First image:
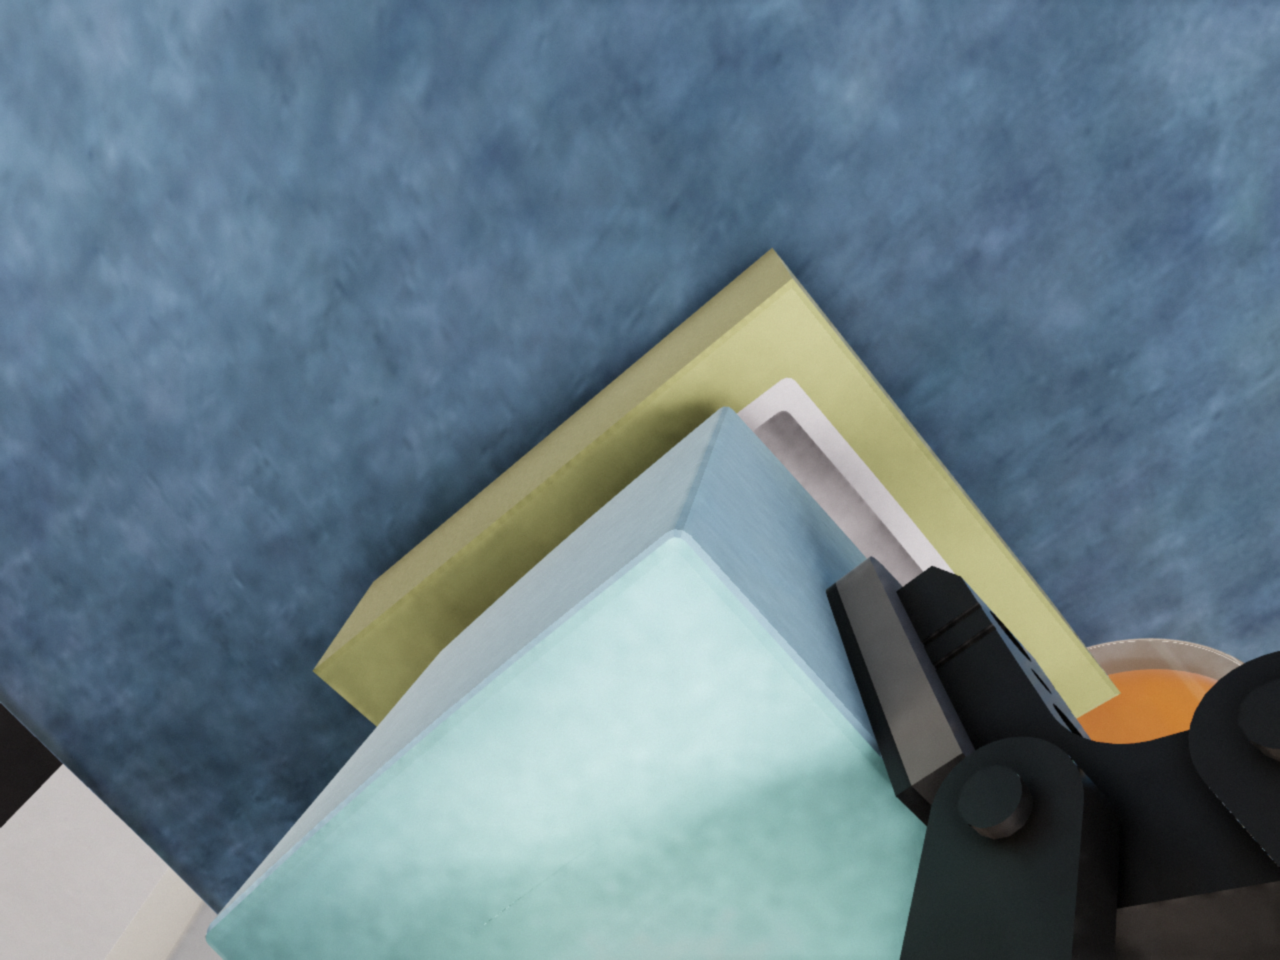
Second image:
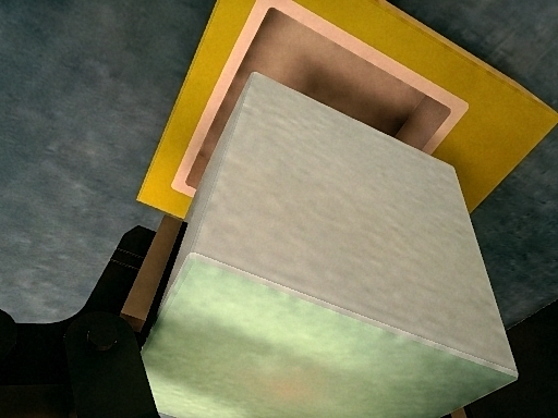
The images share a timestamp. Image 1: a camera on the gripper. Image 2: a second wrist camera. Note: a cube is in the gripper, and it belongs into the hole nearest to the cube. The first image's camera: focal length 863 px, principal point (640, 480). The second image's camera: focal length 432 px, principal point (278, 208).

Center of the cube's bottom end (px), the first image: (709, 680)
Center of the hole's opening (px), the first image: (750, 655)
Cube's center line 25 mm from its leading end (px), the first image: (697, 759)
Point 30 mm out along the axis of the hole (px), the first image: (762, 758)
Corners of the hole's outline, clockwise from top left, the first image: (490, 630), (784, 404), (1014, 679), (724, 852)
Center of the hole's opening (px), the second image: (310, 149)
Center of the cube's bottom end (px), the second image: (304, 197)
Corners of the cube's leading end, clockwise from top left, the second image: (250, 66), (455, 165), (340, 284), (181, 223)
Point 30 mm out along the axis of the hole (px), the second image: (314, 192)
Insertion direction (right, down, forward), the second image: [0.02, -0.57, 0.82]
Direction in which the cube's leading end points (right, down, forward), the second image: [0.10, -0.67, 0.73]
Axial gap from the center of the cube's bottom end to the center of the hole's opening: 17 mm
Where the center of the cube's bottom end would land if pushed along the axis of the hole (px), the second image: (303, 173)
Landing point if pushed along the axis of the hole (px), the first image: (707, 628)
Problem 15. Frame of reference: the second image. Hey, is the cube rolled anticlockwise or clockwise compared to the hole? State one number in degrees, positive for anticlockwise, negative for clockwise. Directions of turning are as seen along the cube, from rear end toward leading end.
+2.5
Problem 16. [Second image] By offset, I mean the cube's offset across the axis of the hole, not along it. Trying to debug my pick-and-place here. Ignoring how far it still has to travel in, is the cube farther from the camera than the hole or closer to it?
Farther
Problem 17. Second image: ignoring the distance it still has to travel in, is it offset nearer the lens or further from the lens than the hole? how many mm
further from the lens, 10 mm
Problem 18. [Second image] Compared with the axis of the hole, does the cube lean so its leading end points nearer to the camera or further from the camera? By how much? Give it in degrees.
7.3° nearer
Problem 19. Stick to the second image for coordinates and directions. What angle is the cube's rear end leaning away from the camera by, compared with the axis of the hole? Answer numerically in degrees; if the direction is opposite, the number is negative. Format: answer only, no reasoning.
+7.3
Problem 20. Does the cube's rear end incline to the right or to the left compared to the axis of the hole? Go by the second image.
Left
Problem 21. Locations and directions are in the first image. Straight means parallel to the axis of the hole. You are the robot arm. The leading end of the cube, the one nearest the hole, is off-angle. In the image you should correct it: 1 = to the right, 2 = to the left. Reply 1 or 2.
2
